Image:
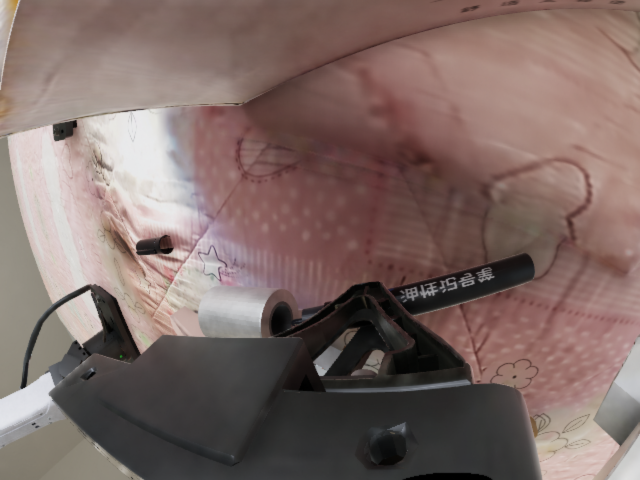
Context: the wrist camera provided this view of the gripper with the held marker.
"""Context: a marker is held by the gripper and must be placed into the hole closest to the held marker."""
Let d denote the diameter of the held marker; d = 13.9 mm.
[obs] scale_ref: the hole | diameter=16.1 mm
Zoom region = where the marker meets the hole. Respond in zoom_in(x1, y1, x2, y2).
zoom_in(240, 270, 340, 370)
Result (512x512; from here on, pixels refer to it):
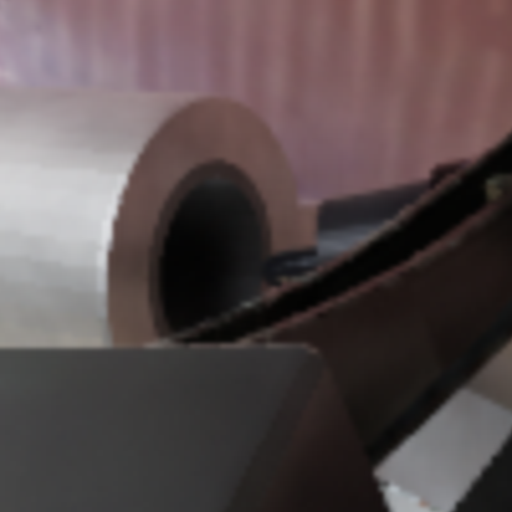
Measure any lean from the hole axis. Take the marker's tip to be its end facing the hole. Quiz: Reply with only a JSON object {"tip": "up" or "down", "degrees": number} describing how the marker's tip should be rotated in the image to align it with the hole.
{"tip": "up", "degrees": 14}
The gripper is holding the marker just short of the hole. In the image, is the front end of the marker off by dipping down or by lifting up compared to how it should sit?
down
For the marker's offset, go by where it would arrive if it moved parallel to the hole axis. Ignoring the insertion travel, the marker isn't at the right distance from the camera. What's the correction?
Bring it closer to the camera.
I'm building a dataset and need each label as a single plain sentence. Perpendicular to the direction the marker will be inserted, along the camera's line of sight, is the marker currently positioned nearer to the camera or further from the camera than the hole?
It is positioned further from the camera.
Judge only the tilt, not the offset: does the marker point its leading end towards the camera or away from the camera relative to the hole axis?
Towards
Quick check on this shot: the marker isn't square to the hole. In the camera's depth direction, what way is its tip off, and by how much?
Toward the camera, 9°
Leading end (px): [262, 274]
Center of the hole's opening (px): [214, 268]
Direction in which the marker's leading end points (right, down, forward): [-0.94, 0.24, 0.24]
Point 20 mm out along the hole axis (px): [418, 288]
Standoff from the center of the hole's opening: 2.2 mm
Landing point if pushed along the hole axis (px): [242, 271]
